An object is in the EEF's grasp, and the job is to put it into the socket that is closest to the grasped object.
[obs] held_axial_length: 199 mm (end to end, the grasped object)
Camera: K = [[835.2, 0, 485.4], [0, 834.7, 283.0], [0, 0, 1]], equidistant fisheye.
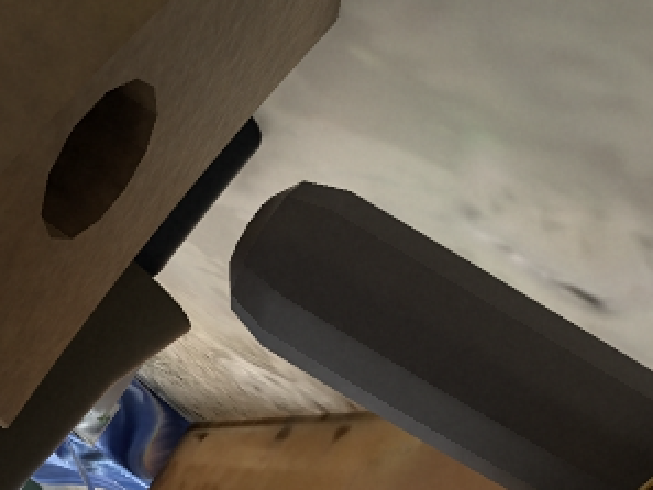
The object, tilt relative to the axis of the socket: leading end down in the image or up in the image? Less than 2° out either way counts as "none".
none
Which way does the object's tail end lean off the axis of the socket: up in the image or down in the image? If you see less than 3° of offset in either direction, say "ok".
ok
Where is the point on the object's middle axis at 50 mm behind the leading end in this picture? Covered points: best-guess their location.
x=575, y=423
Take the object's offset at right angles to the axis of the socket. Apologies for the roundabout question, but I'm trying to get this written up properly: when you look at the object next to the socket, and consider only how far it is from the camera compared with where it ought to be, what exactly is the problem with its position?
It's too far from the camera
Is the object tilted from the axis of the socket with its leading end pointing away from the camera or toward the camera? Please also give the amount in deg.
toward, 0.2°
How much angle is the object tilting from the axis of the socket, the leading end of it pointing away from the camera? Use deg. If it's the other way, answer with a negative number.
-0.2
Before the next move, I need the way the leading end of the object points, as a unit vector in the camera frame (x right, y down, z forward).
[-0.86, -0.50, -0.03]
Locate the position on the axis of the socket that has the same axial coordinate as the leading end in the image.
x=238, y=248
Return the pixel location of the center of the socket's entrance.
x=101, y=161
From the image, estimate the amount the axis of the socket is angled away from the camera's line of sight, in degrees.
64.8°
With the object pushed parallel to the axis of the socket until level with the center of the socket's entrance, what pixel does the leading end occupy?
x=116, y=148
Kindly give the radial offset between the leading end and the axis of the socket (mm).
3.3 mm
